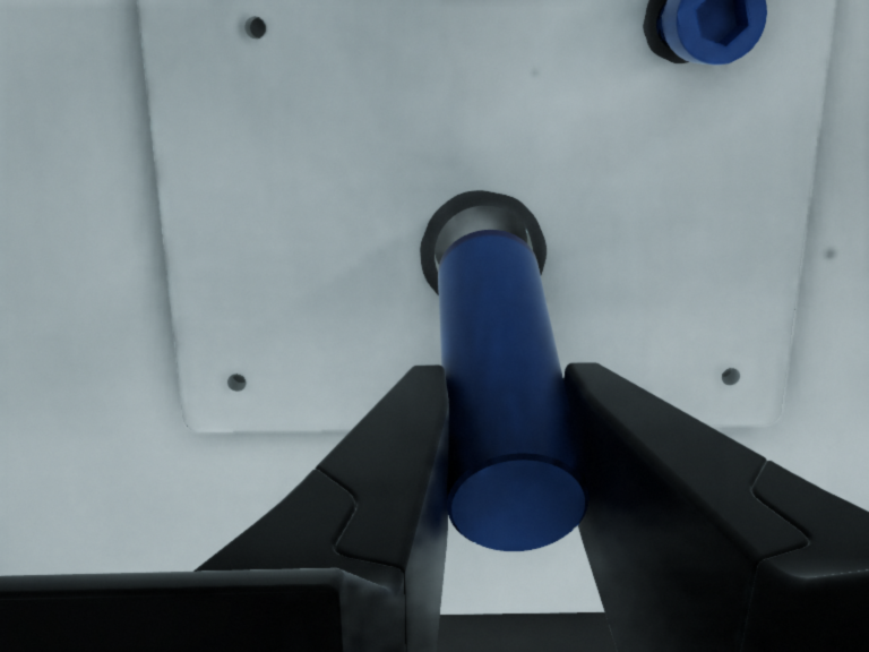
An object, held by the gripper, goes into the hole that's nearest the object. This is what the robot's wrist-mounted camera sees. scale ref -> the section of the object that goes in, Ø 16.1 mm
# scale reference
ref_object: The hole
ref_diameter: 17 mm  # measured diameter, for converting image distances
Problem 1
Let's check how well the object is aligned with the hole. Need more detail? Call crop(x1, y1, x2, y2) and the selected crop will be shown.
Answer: crop(180, 110, 680, 610)
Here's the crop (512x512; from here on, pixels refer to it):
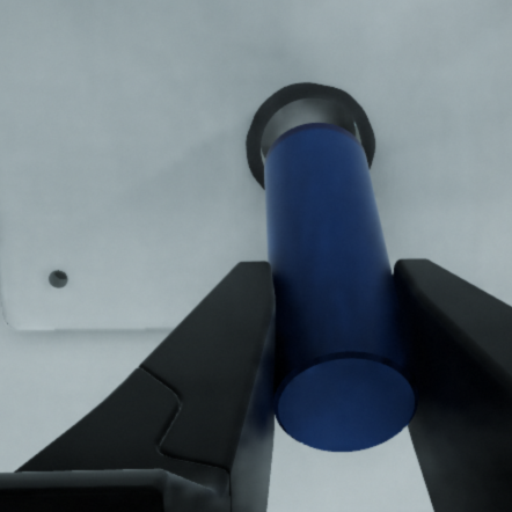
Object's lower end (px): x=315, y=165
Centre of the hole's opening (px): x=311, y=148
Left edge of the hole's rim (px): x=260, y=148
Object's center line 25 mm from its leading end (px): x=328, y=264
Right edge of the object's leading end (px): x=366, y=165
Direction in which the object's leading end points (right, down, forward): [-0.02, -0.58, 0.81]
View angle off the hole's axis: 14°
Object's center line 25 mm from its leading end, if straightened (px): x=329, y=214
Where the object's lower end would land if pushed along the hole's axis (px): x=310, y=147

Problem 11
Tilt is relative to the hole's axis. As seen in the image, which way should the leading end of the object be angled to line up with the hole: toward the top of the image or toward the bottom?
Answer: bottom
